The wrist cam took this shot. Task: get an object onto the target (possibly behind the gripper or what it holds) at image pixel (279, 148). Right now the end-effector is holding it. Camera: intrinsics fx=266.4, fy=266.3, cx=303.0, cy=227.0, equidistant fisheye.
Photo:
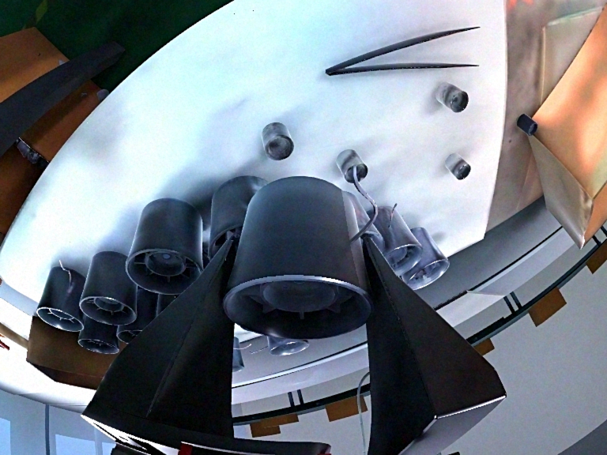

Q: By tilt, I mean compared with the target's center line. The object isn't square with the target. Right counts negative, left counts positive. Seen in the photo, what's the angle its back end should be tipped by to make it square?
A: -14°

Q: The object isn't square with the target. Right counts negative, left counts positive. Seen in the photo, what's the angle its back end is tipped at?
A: 14°

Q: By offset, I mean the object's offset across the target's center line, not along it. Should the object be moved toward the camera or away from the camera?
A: toward the camera

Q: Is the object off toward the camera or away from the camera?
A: away from the camera

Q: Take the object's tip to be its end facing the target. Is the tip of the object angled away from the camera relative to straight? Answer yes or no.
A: yes

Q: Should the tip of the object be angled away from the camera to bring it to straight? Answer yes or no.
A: no
